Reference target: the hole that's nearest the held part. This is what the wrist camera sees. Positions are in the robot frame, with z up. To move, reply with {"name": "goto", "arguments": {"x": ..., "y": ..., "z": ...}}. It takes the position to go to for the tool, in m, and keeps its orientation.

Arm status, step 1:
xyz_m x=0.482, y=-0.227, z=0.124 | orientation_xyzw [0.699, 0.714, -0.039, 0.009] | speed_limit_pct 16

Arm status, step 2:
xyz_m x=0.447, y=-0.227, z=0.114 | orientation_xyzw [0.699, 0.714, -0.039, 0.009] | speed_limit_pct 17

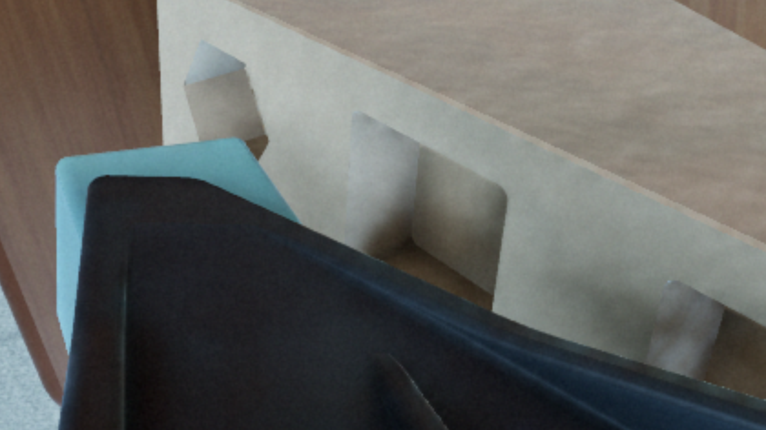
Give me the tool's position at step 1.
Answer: x=0.482, y=-0.227, z=0.124
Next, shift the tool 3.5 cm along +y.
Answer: {"name": "goto", "arguments": {"x": 0.447, "y": -0.192, "z": 0.114}}
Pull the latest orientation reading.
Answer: [0.699, 0.714, -0.039, 0.009]
